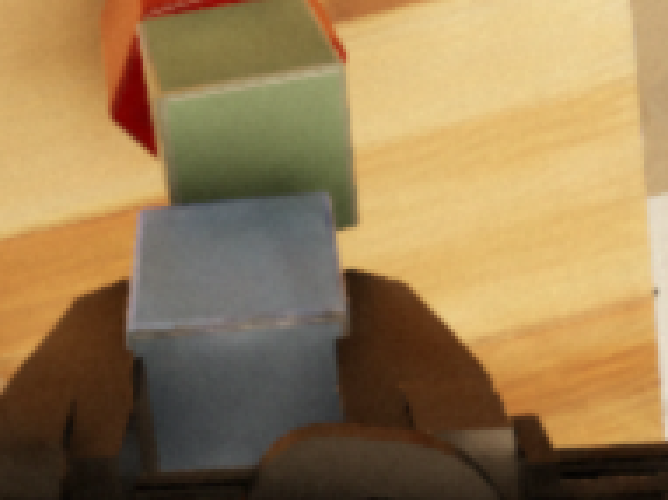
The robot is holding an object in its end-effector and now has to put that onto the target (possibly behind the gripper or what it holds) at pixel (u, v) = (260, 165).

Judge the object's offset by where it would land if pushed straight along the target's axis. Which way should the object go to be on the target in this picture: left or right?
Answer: right
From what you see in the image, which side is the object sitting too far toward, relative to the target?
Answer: The left
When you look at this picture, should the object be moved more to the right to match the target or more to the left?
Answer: right
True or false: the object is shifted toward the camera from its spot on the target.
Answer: False
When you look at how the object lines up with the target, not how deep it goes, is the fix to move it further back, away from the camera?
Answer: No
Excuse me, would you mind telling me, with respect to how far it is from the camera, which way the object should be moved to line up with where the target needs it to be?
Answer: Nearer the camera
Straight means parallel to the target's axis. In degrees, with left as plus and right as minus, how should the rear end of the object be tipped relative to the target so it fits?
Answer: -5°
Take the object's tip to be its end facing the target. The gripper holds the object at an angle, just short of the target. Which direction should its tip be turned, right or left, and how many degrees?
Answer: Left, 5 degrees
